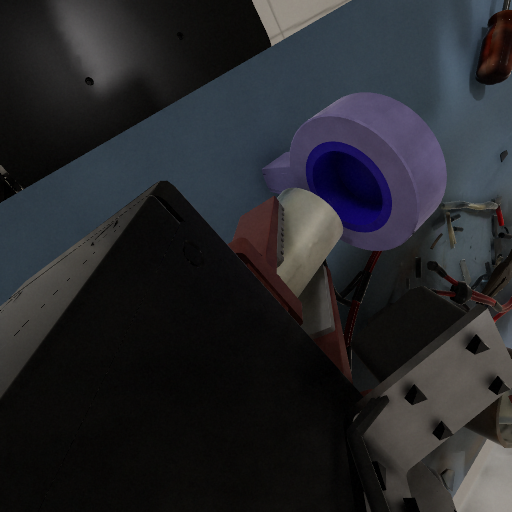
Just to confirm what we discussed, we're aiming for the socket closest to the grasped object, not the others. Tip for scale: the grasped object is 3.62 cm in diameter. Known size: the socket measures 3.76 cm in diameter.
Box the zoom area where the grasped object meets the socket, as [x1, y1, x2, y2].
[250, 90, 440, 280]
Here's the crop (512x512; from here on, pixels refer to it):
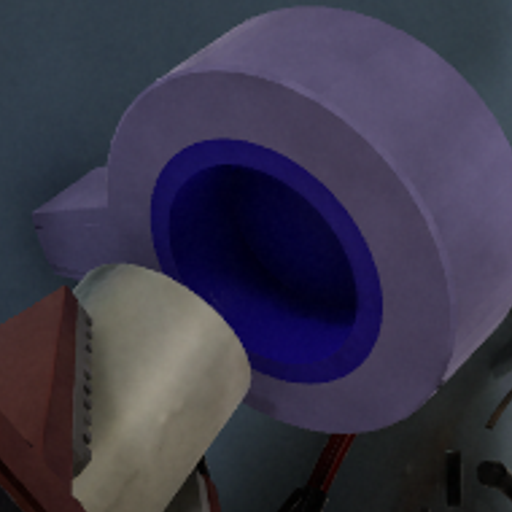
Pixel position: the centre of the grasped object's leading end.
(163, 336)
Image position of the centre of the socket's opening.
(255, 269)
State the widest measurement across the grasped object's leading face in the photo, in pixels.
198 px
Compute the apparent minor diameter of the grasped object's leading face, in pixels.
100 px
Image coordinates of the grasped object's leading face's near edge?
(207, 300)
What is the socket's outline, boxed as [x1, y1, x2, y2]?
[168, 164, 356, 363]
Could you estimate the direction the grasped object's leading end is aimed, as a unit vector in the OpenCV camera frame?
[0.59, -0.74, 0.32]
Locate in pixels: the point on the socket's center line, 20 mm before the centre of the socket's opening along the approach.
(177, 335)
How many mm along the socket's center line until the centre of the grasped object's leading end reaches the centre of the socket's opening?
9.1 mm
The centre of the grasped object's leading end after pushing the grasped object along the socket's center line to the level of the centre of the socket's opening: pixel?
(196, 309)
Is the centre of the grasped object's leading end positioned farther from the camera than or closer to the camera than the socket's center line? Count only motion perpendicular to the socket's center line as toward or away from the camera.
Farther
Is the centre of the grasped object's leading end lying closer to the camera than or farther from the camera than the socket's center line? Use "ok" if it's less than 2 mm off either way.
Farther
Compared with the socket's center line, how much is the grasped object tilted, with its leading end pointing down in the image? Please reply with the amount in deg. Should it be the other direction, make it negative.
-11
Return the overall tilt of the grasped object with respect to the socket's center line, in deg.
12°
